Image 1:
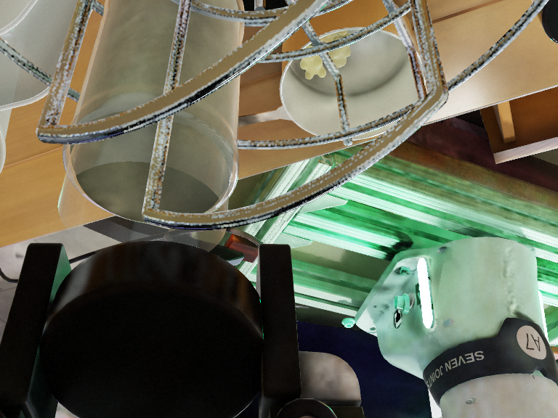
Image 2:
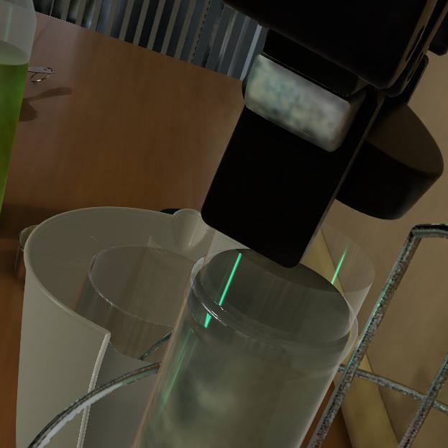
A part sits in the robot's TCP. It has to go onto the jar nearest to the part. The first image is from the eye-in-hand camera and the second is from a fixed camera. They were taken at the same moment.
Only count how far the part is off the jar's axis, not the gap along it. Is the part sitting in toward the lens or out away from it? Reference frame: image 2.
in

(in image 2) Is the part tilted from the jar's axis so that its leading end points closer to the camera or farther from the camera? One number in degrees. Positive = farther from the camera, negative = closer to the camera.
+4

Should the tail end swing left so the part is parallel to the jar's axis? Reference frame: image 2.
Yes
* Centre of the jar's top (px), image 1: x=150, y=178
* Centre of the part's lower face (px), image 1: x=160, y=324
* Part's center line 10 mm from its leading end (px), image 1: x=155, y=359
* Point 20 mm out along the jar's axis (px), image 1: x=140, y=242
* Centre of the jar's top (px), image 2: x=280, y=288
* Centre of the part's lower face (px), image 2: x=328, y=144
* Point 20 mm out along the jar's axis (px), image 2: x=308, y=219
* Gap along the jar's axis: 40.3 mm
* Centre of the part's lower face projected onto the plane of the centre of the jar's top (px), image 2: x=267, y=297
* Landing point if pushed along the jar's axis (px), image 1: x=177, y=182
